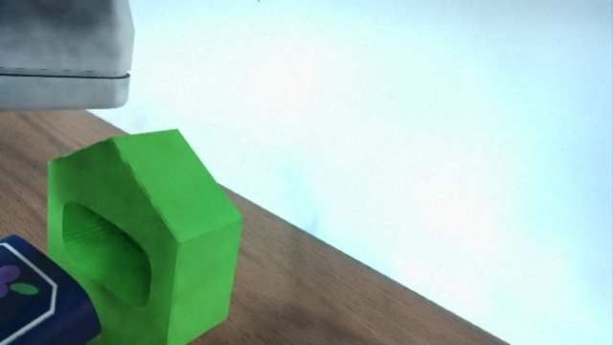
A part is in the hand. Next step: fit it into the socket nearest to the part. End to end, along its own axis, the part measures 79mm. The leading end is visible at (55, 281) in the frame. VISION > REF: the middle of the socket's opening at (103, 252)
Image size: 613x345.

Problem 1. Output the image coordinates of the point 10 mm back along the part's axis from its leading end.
(18, 304)
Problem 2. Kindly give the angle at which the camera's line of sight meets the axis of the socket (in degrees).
61°
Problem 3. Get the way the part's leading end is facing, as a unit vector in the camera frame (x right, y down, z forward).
[0.59, -0.43, 0.69]
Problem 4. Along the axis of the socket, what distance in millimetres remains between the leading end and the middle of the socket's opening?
11.8 mm
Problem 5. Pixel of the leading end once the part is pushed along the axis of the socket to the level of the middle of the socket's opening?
(95, 266)
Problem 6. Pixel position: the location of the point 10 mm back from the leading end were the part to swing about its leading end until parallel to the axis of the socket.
(16, 295)
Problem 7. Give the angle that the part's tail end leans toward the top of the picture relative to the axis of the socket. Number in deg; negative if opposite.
-13
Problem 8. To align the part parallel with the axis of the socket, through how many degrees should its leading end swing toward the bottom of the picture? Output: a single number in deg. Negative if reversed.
+13
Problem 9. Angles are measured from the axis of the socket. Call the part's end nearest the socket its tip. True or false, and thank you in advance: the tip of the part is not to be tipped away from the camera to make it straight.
False
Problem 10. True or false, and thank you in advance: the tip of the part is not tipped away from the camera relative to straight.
True
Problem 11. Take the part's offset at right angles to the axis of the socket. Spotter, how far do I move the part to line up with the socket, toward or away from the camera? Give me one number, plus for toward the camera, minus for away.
+6.3 mm
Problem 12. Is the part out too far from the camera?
Yes
